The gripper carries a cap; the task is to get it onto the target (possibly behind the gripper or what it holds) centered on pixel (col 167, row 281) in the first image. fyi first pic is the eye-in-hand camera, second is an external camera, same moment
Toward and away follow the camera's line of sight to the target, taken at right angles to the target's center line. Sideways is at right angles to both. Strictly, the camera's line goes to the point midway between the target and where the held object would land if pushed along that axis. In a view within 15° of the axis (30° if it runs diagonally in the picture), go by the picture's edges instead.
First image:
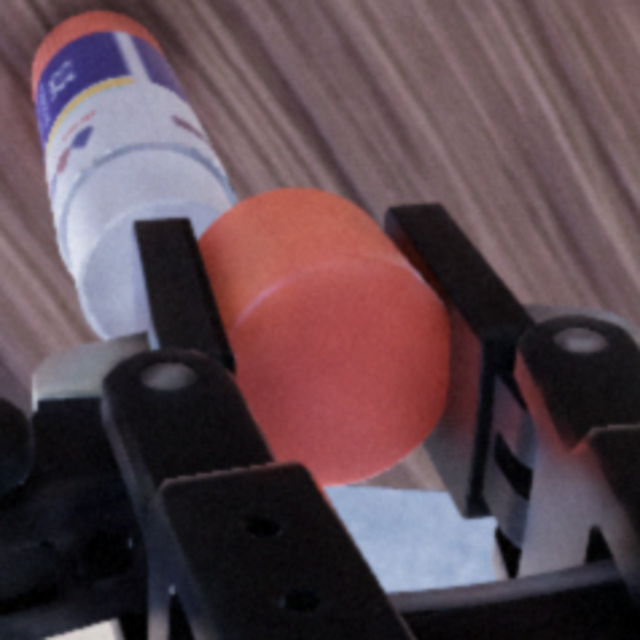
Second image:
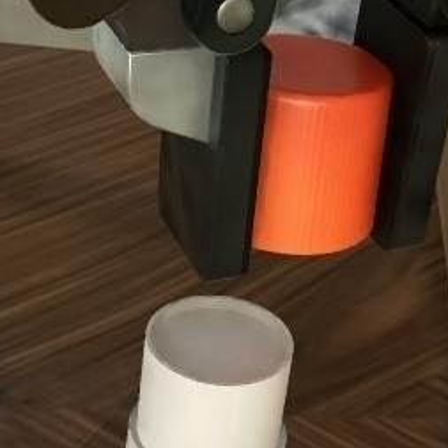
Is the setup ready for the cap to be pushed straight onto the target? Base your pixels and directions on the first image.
Not yet. Swing the cap's rear end 4° away from the camera, pivoting on its leading end. Shift the cap 13.4 mm left and 1.1 mm away from the camera. Then push it straight on.

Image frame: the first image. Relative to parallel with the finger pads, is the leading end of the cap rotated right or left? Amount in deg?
left, 1°
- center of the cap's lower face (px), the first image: [288, 293]
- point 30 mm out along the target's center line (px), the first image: [204, 390]
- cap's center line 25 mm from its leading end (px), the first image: [338, 377]
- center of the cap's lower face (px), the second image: [289, 213]
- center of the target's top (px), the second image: [220, 338]
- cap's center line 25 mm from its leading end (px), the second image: [305, 65]
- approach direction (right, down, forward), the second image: [-0.17, 0.81, 0.57]
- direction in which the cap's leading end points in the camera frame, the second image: [-0.12, 0.85, 0.52]
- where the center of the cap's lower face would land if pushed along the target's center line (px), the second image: [274, 307]
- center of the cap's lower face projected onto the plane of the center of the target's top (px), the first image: [258, 235]

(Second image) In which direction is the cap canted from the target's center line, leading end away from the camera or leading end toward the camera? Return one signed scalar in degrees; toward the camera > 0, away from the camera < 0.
4

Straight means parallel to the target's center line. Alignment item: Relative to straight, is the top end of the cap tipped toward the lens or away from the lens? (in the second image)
The top end is tipped 4° away from the lens.
